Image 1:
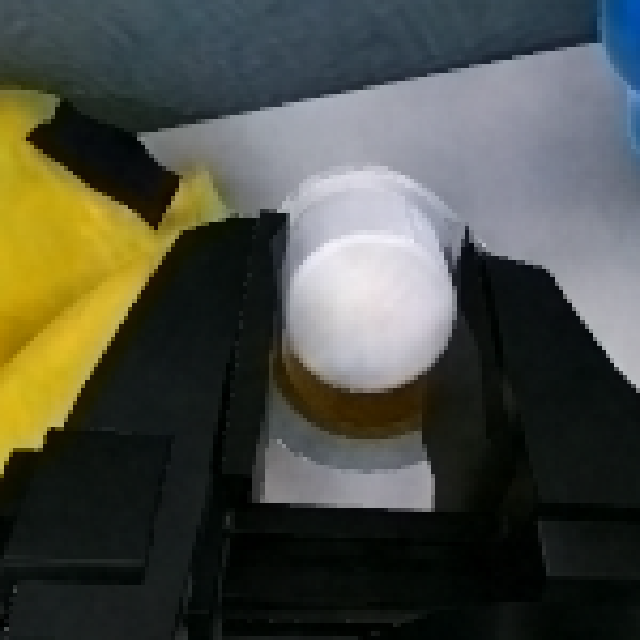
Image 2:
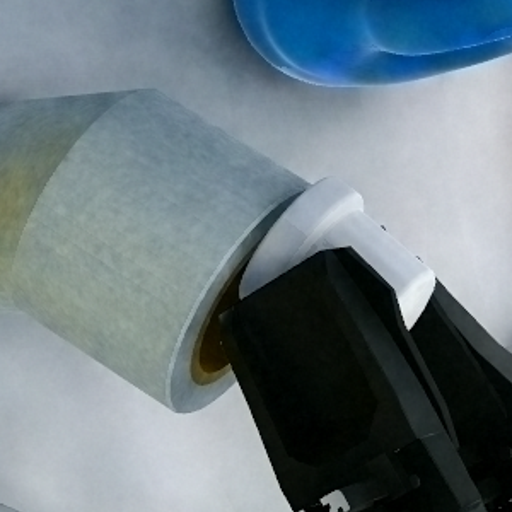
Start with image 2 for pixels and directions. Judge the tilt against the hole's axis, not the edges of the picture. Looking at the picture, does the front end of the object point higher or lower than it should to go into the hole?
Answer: higher
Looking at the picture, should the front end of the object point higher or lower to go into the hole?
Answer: lower
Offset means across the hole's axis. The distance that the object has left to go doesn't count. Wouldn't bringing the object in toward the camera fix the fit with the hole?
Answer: No
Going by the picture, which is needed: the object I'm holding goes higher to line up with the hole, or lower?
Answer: lower
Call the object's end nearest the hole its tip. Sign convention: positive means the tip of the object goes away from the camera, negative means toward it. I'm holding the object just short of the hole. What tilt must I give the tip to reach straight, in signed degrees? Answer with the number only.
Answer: 3
